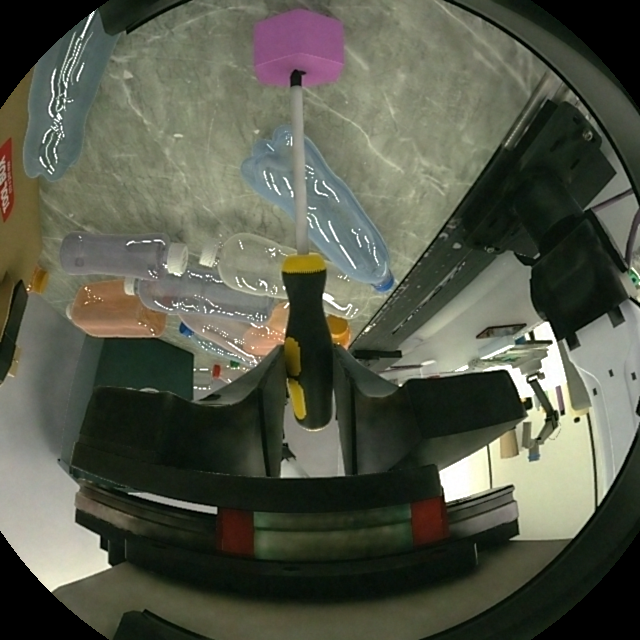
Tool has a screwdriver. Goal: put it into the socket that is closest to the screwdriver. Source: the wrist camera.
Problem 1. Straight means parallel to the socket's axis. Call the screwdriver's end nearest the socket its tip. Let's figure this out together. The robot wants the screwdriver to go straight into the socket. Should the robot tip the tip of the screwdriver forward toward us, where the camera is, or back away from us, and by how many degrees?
Forward toward us, 8 degrees.

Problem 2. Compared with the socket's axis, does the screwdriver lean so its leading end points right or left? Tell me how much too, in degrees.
0°

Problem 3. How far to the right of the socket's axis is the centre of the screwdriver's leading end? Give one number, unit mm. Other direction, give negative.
-1.6

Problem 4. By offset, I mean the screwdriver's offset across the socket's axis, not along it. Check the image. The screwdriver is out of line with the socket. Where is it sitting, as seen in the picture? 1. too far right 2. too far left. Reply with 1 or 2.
2

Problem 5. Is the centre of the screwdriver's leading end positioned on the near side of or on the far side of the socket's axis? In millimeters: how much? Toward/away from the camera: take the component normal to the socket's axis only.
near side, 6.2 mm

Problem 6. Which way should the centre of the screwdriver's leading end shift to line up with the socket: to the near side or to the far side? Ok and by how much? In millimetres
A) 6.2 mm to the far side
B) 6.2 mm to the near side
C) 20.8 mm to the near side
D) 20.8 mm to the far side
A
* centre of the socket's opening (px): [298, 73]
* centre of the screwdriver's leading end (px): [295, 70]
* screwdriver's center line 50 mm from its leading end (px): [298, 156]

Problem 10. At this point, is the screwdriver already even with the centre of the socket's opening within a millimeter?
yes
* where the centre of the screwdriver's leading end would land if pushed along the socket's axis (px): [295, 69]
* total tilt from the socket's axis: 8°
